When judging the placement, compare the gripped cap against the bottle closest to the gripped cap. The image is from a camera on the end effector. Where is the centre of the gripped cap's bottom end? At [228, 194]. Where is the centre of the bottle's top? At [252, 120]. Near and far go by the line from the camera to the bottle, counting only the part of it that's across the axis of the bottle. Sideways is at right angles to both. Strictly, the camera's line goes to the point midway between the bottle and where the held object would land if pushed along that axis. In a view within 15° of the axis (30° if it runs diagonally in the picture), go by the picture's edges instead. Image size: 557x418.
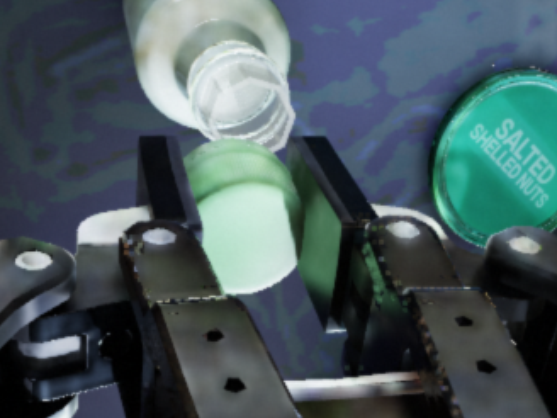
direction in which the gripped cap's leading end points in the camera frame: [-0.04, -0.37, 0.93]
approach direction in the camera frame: [-0.02, -0.29, 0.96]
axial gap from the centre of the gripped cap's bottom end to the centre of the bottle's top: 30 mm
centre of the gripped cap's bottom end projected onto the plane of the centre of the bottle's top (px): [208, 145]
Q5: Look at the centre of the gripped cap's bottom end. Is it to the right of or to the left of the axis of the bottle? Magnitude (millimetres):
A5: left, 12 mm
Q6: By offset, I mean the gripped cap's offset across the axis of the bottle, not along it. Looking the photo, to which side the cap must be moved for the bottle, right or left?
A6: Right
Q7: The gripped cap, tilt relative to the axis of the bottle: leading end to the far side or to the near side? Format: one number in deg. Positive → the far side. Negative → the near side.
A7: -4
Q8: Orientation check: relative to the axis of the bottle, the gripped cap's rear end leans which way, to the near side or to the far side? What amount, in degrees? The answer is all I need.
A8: far side, 4 deg
